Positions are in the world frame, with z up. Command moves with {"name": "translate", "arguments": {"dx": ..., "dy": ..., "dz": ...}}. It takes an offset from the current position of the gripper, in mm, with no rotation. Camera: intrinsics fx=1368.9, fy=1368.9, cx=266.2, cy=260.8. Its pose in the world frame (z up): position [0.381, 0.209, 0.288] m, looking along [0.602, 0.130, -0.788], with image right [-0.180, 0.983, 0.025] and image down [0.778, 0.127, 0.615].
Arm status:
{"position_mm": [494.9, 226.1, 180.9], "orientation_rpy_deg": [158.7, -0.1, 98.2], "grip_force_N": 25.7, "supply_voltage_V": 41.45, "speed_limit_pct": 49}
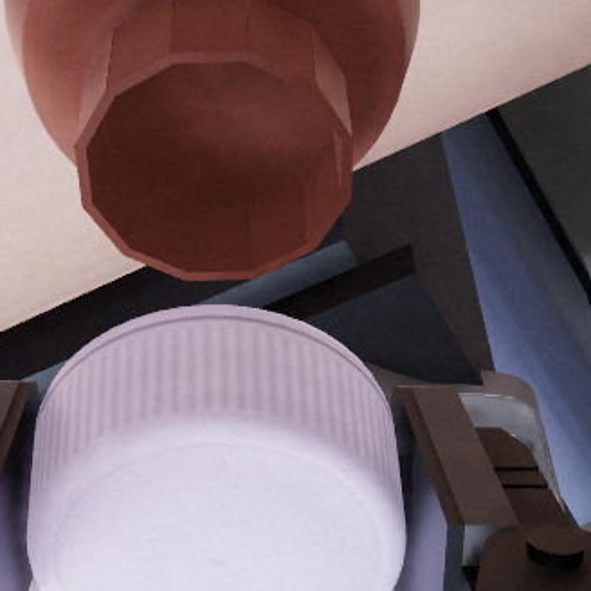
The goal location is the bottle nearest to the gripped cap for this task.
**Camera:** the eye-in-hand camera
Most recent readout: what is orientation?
[158.7, -0.1, 98.2]
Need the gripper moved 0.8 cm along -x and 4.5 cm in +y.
{"name": "translate", "arguments": {"dx": -8.0, "dy": 45.0, "dz": 0.0}}
